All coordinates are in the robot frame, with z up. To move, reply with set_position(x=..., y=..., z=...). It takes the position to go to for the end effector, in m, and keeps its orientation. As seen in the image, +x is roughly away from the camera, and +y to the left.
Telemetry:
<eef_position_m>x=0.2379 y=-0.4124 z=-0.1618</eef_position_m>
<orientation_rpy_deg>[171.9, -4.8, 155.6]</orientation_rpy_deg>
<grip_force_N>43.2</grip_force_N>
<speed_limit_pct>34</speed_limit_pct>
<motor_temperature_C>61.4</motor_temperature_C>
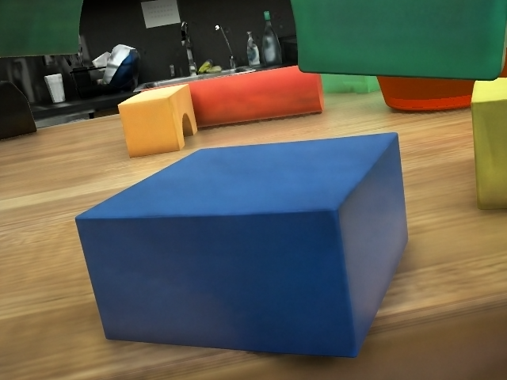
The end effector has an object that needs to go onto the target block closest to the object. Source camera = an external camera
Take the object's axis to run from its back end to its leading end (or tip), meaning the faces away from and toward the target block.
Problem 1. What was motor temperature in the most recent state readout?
61.4 C

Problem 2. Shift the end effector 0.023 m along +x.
set_position(x=0.2609, y=-0.4124, z=-0.1618)
